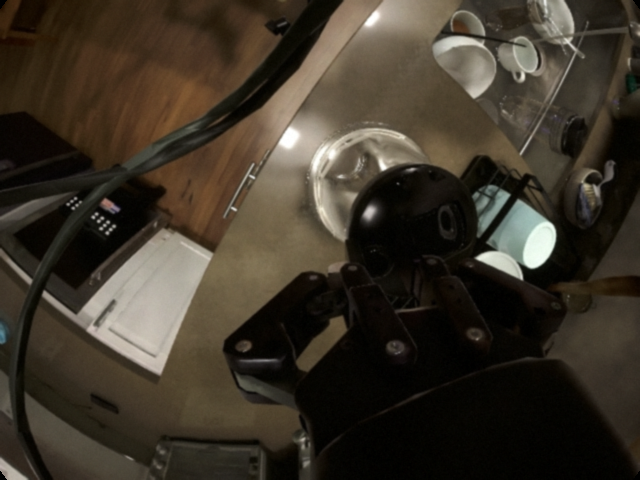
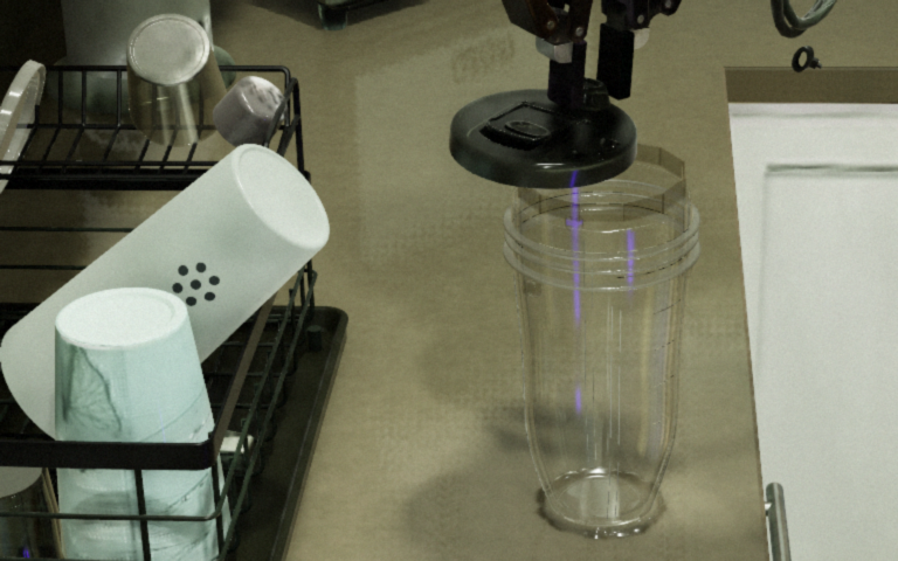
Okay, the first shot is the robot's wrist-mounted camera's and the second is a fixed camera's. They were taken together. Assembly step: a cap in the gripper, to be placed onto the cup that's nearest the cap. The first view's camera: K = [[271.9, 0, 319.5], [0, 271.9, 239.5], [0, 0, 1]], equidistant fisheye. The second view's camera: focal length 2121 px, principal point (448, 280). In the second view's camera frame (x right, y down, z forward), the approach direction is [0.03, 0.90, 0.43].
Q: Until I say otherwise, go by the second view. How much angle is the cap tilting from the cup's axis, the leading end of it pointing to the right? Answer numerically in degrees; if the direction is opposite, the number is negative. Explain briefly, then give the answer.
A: Leading end at (542, 148)
20 mm back along its center line: (544, 113)
If it were straight, that would be at (542, 112)
The difference has a component of 1.9 px to the right
At about 1.94 px/mm, that's 1.9 / 1.94 = 1.0 mm
Its tail end leans asin(1.0 / 20) = 3° that way, so its leading end points to the left
Final answer: -3

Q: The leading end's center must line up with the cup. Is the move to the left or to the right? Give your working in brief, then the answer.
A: Leading end at (542, 148), cup at (601, 170)
Gap along the axis ≈ 9.9 mm
Pushed straight on, it lands at (543, 165)
Its miss has a component of 58.4 px to the left
Scale that way ≈ 1.93 px/mm
Offset = 58.4 / 1.93 = 30.3 mm
Final answer: right

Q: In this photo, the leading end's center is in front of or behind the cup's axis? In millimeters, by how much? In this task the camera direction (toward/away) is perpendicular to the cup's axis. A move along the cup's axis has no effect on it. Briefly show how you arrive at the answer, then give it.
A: The second view: leading end at (542, 148), cup at (601, 170)
The first view: leading end at (412, 230), cup at (382, 197)
Let g be the gap along the axis, d the offset away from the second view's camera, and s the offset to the right in the second view
s ≈ -30.3 mm
In the second view it looks 11.6 mm out along the axis: 0.92 g + 0.38 d + 0.01 s = 11.6
In the first view it looks 0.9 mm across the axis (down is positive): 0.98 d + 0.19 s = 0.9
Solving: g = 10.1 mm, d = 6.8 mm
Final answer: 6.8 mm behind

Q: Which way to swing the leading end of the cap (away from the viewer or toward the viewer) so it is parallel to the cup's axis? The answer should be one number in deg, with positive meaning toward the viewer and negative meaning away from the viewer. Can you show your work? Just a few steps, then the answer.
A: Leading end at (542, 148)
20 mm back along its center line: (544, 113)
If it were straight, that would be at (542, 112)
The difference has a component of 0.8 px toward the viewer
At about 0.7 px/mm, that's 0.8 / 0.7 = 1.1 mm
Its tail end leans asin(1.1 / 20) = 3° that way, so its leading end points away from the viewer
Final answer: 3
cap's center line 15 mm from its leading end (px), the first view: (420, 238)
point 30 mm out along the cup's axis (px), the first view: (395, 210)
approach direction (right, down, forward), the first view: [-0.05, -0.41, 0.91]
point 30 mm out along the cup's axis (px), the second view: (601, 116)
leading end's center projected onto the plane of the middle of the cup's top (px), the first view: (408, 225)
